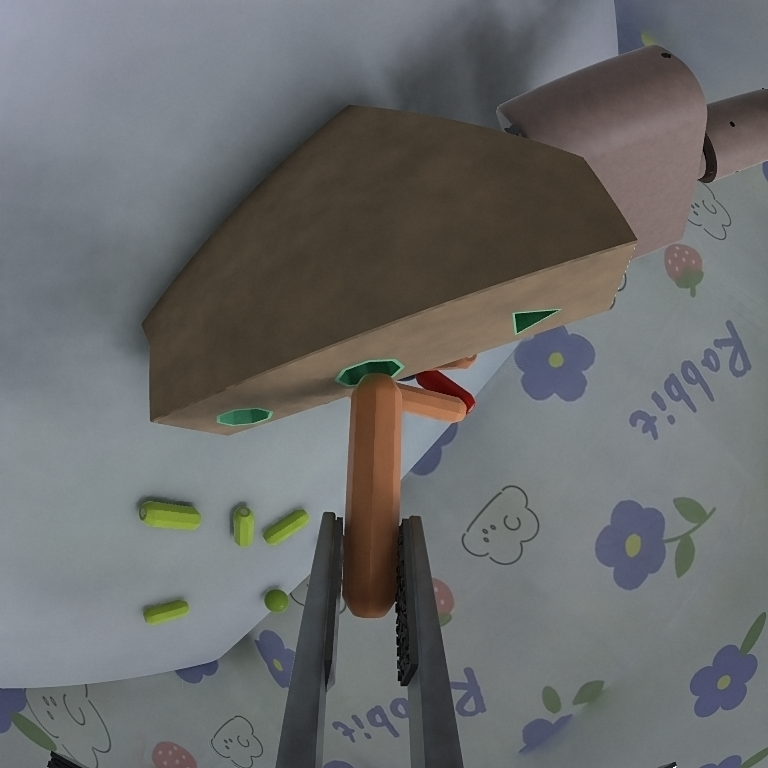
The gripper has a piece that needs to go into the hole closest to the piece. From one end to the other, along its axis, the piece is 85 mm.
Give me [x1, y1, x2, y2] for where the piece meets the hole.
[260, 350, 500, 590]
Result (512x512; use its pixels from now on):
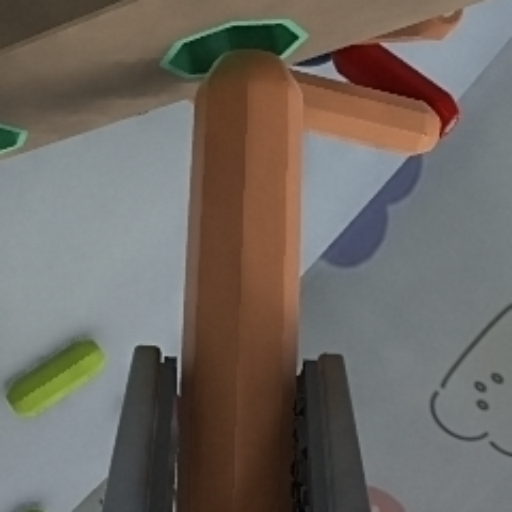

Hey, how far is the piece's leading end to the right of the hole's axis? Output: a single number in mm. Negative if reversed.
2.4

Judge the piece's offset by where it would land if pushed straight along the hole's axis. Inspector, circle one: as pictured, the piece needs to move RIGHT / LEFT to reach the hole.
Left

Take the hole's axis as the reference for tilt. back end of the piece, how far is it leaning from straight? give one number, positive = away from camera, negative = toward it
-3°

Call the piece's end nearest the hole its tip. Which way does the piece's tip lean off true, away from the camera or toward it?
Away

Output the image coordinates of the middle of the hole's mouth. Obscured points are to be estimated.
(234, 50)

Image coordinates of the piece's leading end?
(250, 59)

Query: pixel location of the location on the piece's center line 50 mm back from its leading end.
(239, 355)

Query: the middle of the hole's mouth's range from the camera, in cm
14.0 cm

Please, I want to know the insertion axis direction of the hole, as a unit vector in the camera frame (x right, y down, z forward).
[-0.21, -0.93, 0.30]

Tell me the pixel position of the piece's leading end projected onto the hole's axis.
(236, 59)

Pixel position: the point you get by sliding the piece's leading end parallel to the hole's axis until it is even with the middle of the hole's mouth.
(248, 51)
